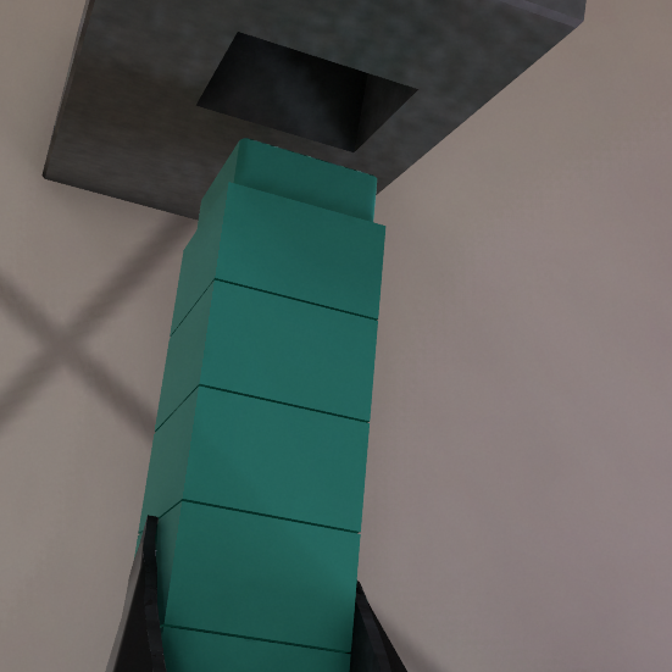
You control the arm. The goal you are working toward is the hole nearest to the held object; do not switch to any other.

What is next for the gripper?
Swing the held object's rear end 3° left and 9° away from the camera, pivoting on its leading end. Shift the held object 9.2 mm towards the camera. Then slide it straight in.

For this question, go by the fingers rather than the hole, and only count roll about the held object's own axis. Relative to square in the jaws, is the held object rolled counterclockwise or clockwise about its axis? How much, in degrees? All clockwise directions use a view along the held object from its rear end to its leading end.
2° clockwise

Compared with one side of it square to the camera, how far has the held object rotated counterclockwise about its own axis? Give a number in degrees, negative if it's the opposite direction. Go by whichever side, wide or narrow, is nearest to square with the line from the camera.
-16
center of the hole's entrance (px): (301, 97)
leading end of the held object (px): (286, 188)
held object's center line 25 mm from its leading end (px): (265, 363)
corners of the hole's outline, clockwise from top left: (237, 31), (418, 89), (354, 152), (195, 105)
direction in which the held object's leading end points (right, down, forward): [0.09, -0.91, 0.39]
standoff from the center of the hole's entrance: 8.8 mm
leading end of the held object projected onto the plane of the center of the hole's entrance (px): (298, 128)
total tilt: 9°
